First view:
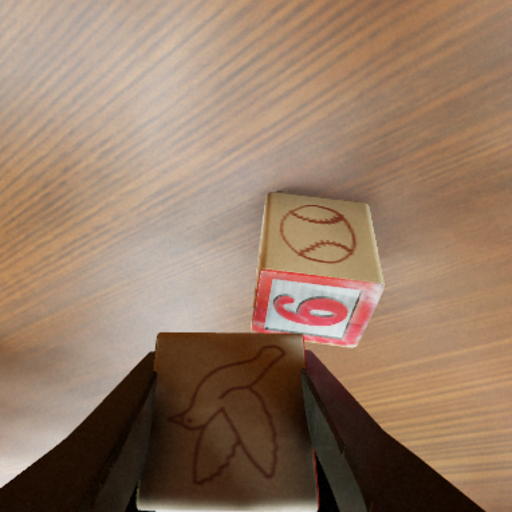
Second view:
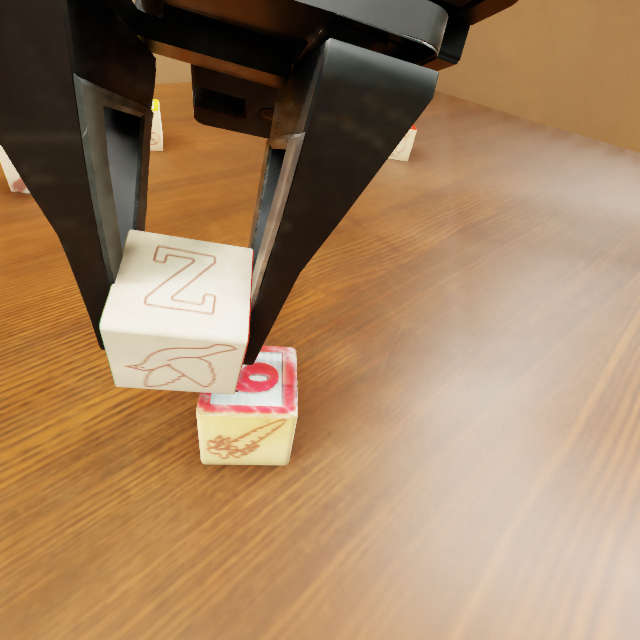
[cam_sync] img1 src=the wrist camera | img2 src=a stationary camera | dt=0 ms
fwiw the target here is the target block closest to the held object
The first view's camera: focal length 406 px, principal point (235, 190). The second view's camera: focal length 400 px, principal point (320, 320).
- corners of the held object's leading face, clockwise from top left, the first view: (156, 329), (303, 330), (288, 368), (173, 367)
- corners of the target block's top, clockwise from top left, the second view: (208, 341), (296, 346), (298, 417), (194, 414)
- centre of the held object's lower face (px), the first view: (230, 351)
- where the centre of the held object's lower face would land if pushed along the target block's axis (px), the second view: (187, 375)
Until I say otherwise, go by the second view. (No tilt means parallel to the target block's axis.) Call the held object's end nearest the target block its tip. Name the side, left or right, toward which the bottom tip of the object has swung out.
left
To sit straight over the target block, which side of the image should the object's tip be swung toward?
Right
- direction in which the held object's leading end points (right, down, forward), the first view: [0.01, -0.79, 0.61]
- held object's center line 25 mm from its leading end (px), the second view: (186, 292)
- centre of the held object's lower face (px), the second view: (184, 346)
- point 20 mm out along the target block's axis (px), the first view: (314, 391)
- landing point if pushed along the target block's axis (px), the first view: (237, 303)
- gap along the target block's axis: 13.2 mm
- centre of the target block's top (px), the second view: (250, 376)
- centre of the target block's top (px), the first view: (311, 312)
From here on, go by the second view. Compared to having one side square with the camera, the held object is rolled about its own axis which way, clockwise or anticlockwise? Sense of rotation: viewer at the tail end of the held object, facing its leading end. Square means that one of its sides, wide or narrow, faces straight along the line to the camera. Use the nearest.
clockwise
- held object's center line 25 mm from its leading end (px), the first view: (229, 481)
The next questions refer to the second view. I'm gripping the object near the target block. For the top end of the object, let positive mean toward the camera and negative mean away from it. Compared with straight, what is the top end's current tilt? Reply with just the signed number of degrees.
12.8
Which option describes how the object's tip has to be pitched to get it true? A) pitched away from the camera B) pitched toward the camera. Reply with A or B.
B
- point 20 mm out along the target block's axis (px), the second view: (253, 332)
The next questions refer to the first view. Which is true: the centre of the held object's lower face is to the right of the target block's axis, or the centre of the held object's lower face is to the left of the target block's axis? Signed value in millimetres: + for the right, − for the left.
-19.3
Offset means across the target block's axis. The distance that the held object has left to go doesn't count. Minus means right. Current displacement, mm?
19.3 mm
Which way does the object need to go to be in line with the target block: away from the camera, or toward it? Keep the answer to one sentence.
It needs to go away from the camera.
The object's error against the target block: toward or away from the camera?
Toward
